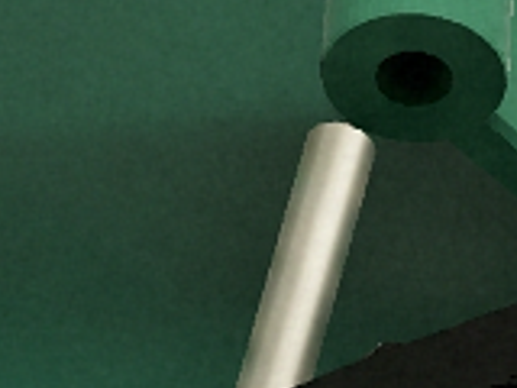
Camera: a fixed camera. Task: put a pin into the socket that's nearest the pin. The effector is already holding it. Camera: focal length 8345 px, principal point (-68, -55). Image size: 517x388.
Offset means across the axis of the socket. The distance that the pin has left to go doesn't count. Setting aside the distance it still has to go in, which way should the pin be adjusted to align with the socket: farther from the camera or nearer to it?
Nearer
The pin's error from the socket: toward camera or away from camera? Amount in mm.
Away from camera, 1.9 mm.
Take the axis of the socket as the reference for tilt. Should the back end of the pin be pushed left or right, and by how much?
Right, 9°
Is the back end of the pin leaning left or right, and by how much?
Left, 9°
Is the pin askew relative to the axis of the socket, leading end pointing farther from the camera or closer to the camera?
Closer
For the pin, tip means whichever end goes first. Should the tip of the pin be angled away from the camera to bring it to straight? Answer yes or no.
yes
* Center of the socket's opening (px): (414, 78)
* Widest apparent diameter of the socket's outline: 79 px
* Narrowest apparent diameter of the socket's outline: 55 px
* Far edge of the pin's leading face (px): (341, 161)
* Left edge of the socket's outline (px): (374, 75)
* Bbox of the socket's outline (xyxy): [375, 50, 453, 105]
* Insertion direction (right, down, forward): [0.09, -0.70, 0.71]
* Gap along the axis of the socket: 6.3 mm
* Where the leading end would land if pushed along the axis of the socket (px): (346, 88)
